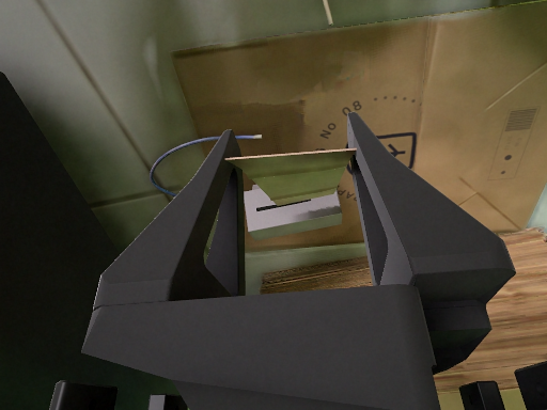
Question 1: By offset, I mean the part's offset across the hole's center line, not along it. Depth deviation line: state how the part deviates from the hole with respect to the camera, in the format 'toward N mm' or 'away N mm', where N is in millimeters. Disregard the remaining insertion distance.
toward 10.4 mm
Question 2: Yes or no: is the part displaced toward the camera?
Yes
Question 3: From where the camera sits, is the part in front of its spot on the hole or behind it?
in front
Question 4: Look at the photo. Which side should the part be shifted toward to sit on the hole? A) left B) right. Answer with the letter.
A
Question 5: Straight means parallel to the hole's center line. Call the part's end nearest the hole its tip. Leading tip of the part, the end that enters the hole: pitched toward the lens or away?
Away
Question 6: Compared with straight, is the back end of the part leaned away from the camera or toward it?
Toward the camera
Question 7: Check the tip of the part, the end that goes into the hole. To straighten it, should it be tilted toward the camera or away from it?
Toward the camera
